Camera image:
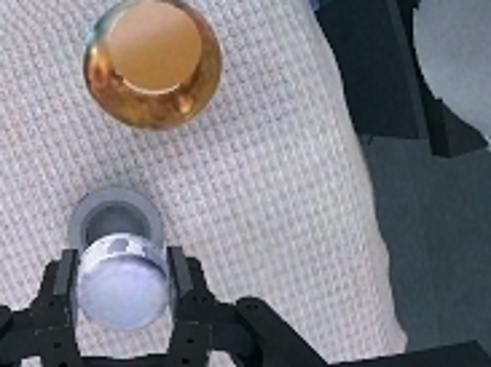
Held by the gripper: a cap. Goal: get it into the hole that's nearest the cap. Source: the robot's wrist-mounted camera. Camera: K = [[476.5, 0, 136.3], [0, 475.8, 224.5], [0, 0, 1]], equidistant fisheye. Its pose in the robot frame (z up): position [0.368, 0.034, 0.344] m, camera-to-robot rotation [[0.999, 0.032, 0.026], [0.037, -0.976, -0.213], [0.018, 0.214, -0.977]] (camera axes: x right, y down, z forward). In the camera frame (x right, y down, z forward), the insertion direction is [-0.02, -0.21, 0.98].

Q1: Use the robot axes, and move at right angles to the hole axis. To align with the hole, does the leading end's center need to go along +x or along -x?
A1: -x
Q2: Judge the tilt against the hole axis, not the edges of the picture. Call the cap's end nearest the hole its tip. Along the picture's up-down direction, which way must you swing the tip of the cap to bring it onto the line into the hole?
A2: Downward
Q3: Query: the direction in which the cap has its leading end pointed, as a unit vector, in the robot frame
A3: [-0.01, 0.23, -0.97]
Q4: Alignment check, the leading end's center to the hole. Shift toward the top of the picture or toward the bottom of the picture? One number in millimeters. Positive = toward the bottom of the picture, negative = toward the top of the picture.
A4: 12.4
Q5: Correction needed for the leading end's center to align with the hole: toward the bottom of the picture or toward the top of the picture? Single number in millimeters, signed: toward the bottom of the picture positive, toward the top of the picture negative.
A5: 12.4
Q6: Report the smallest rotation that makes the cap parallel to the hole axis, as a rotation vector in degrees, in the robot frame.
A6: [-13, 0, 0]
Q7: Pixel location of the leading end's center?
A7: x=123, y=273
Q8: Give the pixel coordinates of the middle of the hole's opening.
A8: x=115, y=235
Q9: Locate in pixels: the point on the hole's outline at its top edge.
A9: x=115, y=205
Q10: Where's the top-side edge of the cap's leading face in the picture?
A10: x=123, y=233
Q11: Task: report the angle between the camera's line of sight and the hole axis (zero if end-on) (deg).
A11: 14°
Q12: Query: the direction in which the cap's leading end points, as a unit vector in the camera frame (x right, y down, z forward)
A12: [-0.01, -0.43, 0.90]
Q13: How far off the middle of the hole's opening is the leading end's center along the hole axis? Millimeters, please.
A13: Unclear when looking along the axis: about 109 to 144 mm. A look from the side would settle it.
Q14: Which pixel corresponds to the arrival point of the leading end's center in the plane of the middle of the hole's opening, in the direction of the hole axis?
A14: x=125, y=217
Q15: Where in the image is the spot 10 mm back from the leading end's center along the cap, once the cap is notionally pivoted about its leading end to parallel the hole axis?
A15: x=123, y=281
